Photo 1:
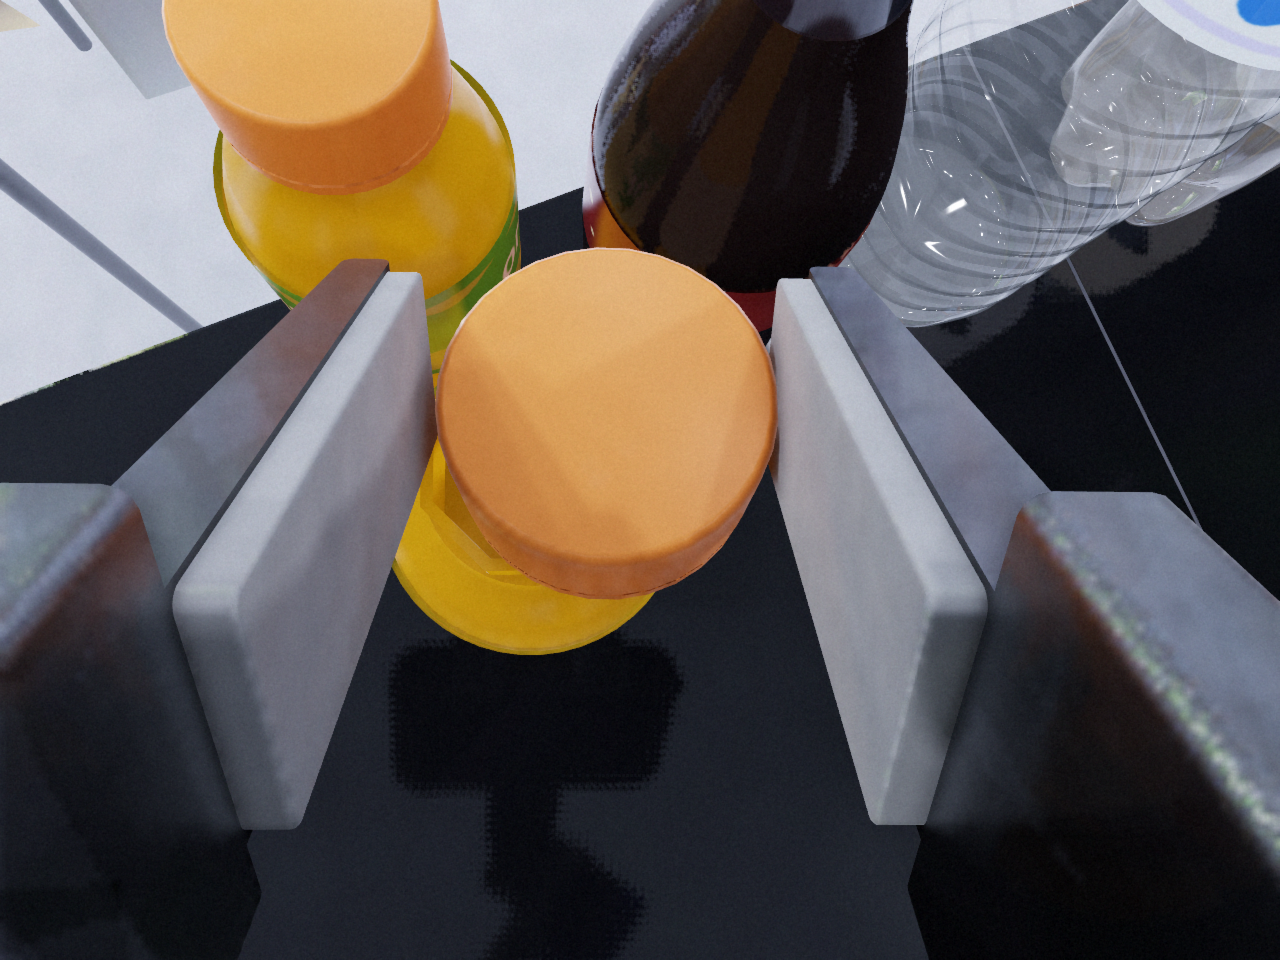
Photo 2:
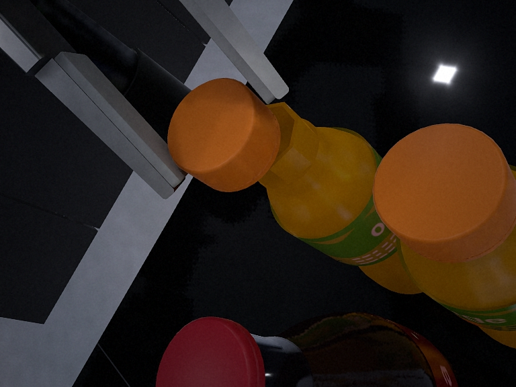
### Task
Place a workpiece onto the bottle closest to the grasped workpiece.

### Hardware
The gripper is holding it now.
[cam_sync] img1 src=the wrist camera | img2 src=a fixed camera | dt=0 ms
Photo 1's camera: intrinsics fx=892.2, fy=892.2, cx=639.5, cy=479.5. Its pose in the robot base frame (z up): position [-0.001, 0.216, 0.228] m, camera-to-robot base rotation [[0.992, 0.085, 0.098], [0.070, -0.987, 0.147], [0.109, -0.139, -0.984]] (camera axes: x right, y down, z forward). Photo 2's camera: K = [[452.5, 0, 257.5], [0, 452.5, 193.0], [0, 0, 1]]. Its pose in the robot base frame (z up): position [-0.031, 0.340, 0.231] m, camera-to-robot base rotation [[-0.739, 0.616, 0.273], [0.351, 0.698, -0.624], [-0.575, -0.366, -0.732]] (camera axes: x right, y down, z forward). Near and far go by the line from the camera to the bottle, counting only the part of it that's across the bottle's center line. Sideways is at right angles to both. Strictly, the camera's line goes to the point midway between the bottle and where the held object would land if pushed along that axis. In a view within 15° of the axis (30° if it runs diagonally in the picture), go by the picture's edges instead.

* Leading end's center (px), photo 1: [607, 455]
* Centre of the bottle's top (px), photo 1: [531, 461]
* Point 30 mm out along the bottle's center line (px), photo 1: [527, 404]
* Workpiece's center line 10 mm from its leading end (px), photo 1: [607, 423]
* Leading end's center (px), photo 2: [237, 146]
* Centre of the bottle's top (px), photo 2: [264, 136]
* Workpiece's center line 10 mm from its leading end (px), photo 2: [221, 133]
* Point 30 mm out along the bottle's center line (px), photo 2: [205, 89]
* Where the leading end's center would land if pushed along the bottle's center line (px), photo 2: [246, 153]
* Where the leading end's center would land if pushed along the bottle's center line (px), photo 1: [604, 462]
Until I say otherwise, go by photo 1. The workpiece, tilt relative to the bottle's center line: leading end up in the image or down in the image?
Down
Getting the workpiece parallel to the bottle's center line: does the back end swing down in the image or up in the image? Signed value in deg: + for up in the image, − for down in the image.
-9
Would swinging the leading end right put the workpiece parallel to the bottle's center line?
No
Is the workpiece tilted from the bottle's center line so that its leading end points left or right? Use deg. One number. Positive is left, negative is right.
-4
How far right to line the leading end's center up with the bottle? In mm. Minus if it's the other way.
-8.4
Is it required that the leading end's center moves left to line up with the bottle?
Yes
